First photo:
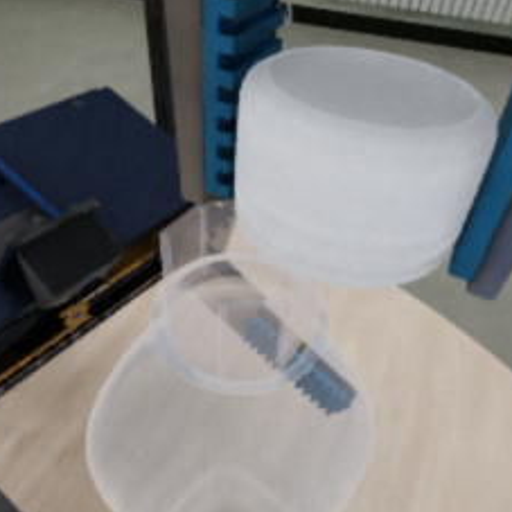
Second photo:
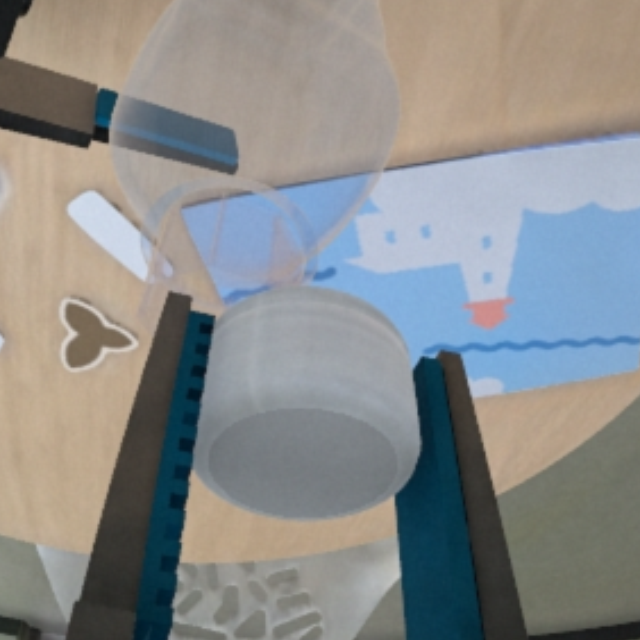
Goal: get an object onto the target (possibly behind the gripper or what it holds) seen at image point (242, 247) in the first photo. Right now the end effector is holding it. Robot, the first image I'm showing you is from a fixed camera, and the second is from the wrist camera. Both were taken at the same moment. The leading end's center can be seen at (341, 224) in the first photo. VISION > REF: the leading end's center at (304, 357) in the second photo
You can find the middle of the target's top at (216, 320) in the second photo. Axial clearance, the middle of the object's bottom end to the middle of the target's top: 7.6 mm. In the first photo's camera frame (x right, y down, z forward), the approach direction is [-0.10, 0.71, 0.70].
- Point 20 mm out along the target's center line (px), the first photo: (247, 139)
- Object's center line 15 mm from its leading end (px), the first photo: (361, 132)
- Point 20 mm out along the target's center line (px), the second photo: (201, 419)
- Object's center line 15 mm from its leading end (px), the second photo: (303, 430)
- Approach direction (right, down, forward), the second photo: [-0.03, -0.66, 0.75]
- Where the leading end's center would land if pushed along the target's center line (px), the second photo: (305, 321)
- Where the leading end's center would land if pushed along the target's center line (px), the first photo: (333, 259)
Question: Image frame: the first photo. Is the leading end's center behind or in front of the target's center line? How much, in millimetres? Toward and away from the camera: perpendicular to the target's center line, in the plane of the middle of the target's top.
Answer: 0 mm
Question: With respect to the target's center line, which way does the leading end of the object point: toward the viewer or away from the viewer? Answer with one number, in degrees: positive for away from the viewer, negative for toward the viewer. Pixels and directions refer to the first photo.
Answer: -5
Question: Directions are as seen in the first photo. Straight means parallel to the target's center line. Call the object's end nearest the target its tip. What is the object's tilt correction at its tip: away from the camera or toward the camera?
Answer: The tip needs 5° away from the camera.
